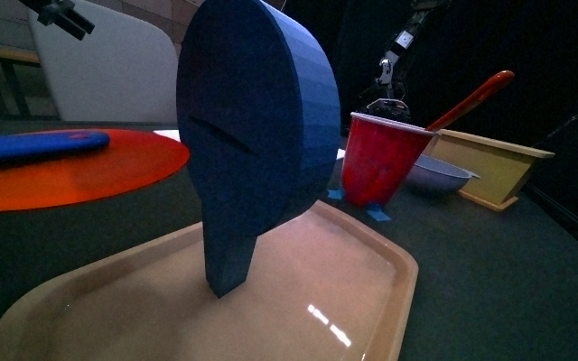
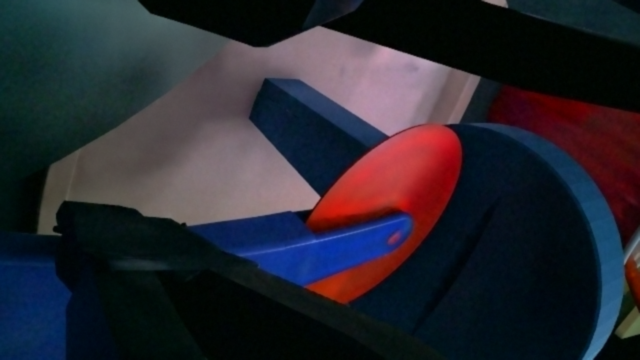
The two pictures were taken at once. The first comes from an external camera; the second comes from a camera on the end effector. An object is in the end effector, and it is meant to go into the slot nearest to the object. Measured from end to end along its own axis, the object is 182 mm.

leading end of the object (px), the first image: (184, 145)
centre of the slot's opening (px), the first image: (216, 132)
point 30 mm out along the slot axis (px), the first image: (115, 133)
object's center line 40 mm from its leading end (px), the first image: (37, 161)
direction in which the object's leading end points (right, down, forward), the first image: [0.70, -0.24, 0.68]
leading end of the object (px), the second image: (441, 213)
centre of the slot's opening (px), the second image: (453, 269)
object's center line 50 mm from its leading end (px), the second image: (325, 227)
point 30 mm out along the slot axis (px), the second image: (397, 288)
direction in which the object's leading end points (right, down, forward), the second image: [0.67, -0.03, 0.74]
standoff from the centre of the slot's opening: 6.8 mm
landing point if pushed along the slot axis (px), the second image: (452, 210)
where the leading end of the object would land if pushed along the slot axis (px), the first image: (200, 144)

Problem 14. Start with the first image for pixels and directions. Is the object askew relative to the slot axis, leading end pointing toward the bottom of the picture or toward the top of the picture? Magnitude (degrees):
up, 3 degrees

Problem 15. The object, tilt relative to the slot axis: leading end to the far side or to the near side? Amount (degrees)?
near side, 2 degrees

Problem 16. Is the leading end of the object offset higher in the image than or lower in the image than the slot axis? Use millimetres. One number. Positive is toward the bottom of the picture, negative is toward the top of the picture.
+4.7

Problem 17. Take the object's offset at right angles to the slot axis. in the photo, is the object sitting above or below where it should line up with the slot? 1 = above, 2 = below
2

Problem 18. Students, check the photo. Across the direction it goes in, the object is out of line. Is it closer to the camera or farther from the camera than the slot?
Farther

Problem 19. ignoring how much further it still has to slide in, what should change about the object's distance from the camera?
make it closer
